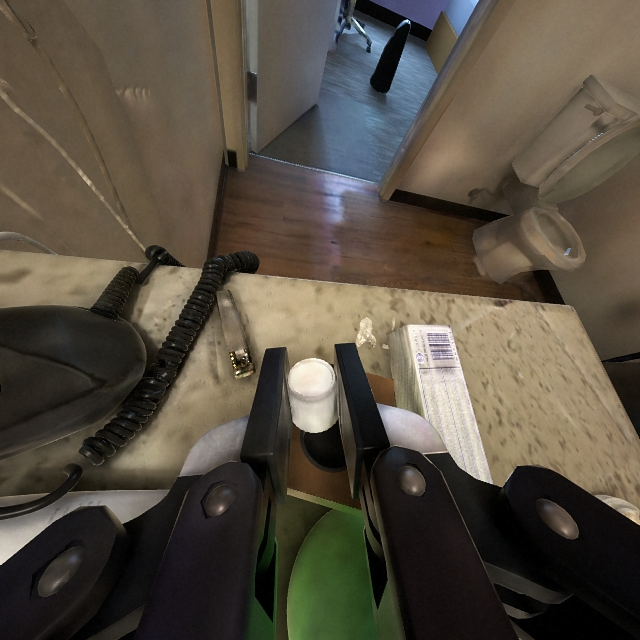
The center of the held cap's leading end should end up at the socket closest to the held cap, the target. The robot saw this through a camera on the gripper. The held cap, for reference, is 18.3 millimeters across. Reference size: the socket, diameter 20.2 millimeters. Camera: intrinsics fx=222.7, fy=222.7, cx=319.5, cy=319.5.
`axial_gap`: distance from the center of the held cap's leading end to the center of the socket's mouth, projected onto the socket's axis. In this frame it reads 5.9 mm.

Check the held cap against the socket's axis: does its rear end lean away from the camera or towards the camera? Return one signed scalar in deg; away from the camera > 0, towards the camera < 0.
3.3
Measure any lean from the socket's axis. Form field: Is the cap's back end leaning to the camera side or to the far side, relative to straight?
The back end leans 3.3° to the far side.
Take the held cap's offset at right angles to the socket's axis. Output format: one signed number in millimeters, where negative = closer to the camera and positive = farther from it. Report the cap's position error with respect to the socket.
5.1
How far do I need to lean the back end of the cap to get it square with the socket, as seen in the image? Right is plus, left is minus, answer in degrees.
8.3°
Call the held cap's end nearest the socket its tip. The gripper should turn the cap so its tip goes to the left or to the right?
So the tip goes to the left.
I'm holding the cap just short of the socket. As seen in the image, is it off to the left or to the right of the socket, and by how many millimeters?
To the left, 8.6 mm
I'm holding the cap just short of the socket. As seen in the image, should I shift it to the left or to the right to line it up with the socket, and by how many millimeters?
To the right, 8.6 mm
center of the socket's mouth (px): (331, 435)
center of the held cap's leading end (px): (314, 407)
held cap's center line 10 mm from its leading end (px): (313, 393)
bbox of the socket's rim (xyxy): [303, 408, 359, 467]
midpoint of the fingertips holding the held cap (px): (312, 367)
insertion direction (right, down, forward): [-0.09, 0.67, 0.73]
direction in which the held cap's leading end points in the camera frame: [0.03, 0.74, 0.67]
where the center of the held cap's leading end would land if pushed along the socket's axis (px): (313, 413)
